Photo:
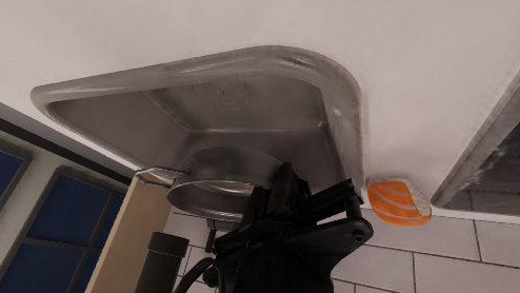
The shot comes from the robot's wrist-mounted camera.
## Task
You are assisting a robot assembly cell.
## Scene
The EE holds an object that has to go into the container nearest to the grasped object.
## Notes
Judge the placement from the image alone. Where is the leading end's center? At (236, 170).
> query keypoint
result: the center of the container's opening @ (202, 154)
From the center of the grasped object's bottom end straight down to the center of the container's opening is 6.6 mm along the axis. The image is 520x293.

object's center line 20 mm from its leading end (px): (233, 193)
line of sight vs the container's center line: 70°
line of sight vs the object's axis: 66°
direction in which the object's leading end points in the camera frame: [0.07, -0.86, 0.50]
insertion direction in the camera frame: [0.21, -0.89, 0.41]
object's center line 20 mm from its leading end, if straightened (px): (230, 193)
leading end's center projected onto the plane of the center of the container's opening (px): (237, 163)
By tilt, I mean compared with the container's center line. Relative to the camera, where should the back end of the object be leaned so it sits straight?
Away from the camera
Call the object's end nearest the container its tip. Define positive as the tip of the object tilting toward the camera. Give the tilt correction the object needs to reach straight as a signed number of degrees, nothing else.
7
